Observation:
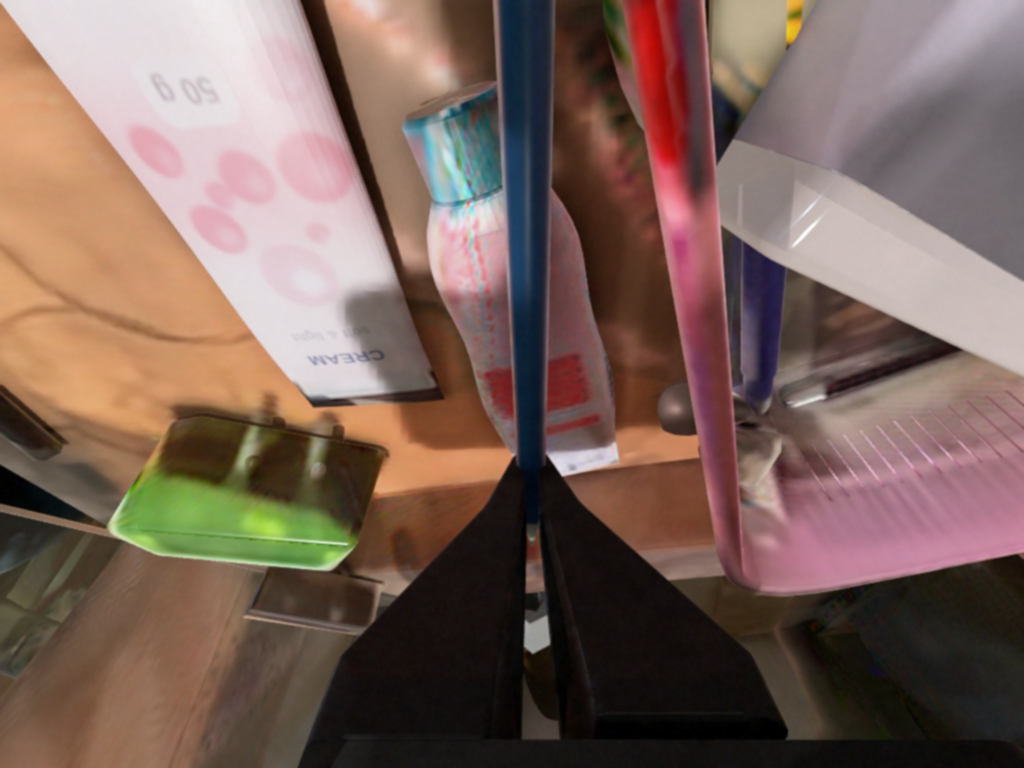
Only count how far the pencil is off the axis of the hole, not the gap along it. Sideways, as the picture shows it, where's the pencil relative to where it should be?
Too far right
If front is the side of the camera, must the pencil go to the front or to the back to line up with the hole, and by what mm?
To the back, 1.7 mm.
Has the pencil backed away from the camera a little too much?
No
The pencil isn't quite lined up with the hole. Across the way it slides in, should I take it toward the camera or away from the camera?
away
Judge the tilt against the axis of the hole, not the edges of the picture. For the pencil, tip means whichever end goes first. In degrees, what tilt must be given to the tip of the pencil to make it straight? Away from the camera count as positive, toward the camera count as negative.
+3°
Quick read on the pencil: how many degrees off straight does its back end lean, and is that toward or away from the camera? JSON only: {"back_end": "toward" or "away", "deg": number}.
{"back_end": "away", "deg": 3}
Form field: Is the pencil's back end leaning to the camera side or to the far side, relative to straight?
The back end leans 3° to the far side.
